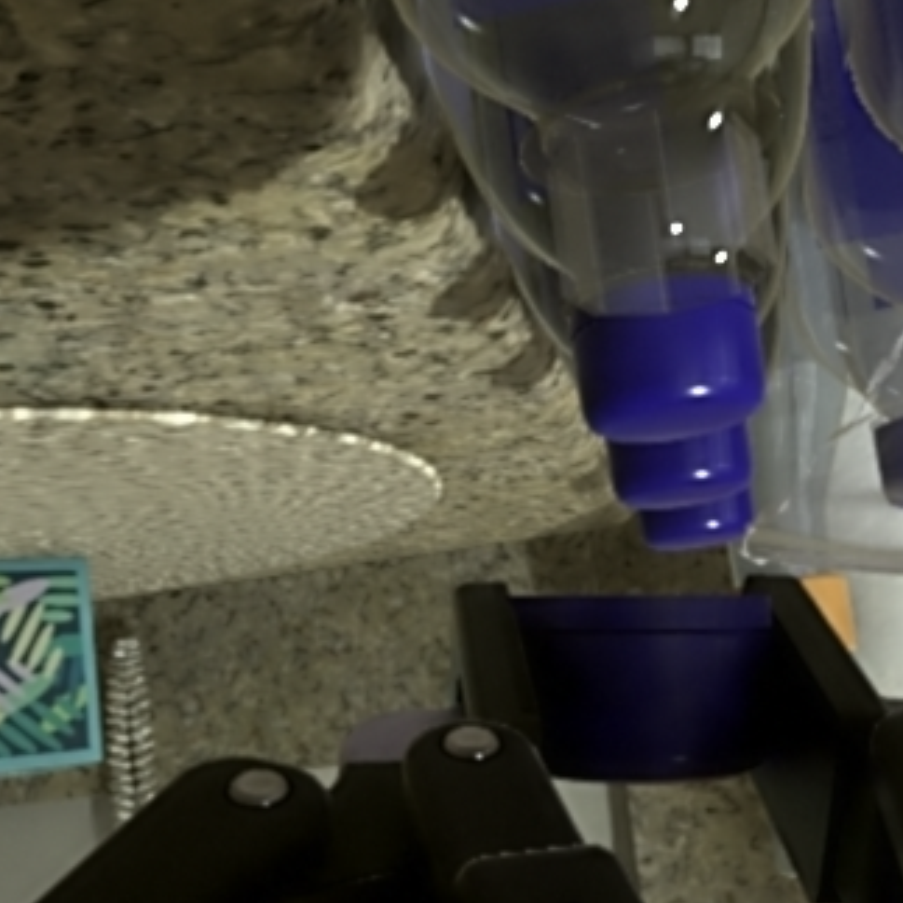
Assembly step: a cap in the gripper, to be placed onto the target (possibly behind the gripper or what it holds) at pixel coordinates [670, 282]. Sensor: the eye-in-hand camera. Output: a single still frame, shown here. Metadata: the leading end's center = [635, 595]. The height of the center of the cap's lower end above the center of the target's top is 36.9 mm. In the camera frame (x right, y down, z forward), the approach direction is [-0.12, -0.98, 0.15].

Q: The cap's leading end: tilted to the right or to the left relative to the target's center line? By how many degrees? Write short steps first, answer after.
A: Leading end at [635, 595]
20 mm back along its center line: [636, 771]
If it were straight, that would be at [658, 771]
The difference has a component of 22.9 px to the left
At about 8.87 px/mm, that's 22.9 / 8.87 = 2.6 mm
Its rear end leans asin(2.6 / 20) = 7° that way, so its leading end points to the right
So: 7 degrees right
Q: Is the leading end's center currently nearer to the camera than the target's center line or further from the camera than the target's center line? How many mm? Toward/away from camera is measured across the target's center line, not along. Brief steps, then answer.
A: Leading end at [635, 595], target at [670, 282]
Gap along the axis ≈ 36.9 mm
Pushed straight on, it lands at [593, 288]
Its miss has a component of 6.7 px nearer to the camera
Scale that way ≈ 2.62 px/mm
Offset = 6.7 / 2.62 = 2.6 mm
So: 2.6 mm nearer
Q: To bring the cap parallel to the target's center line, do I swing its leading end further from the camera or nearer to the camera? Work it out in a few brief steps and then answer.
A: If it were straight, the cap would be seen about 84° from end-on
It's seen about 90° from end-on
Its rear end leans 90 - 84 = 6° further from the camera, so its leading end points nearer to the camera
So: further
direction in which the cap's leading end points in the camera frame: [0.00, -1.00, 0.04]
